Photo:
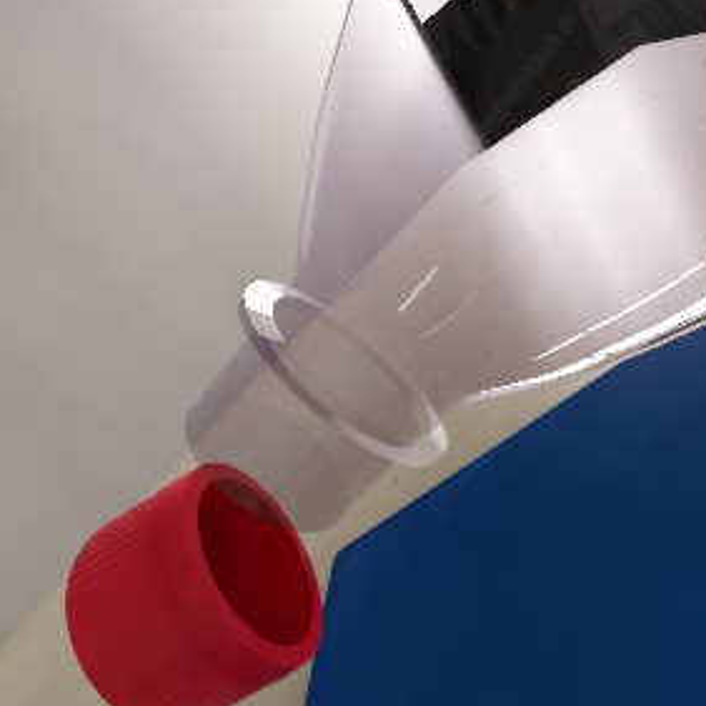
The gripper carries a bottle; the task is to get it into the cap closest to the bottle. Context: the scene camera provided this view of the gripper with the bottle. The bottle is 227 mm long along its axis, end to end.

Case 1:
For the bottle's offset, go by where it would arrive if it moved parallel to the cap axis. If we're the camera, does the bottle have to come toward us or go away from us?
away from us

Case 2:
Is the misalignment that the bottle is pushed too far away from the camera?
No

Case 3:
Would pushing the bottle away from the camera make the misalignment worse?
No

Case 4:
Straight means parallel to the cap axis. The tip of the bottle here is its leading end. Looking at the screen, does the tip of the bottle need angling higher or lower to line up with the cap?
Higher

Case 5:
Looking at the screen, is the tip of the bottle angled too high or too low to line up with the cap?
Too low

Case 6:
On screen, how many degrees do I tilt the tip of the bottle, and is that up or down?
15°, up

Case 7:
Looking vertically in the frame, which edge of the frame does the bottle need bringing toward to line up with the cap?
The bottom edge

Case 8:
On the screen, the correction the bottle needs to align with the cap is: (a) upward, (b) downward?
(b) downward

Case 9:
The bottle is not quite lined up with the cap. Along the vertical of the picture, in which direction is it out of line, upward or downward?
Upward

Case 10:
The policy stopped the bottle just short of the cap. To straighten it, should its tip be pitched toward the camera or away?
Its tip should be pitched toward the camera.

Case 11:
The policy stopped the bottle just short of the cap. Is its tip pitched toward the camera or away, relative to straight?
Its tip is pitched away from the camera.
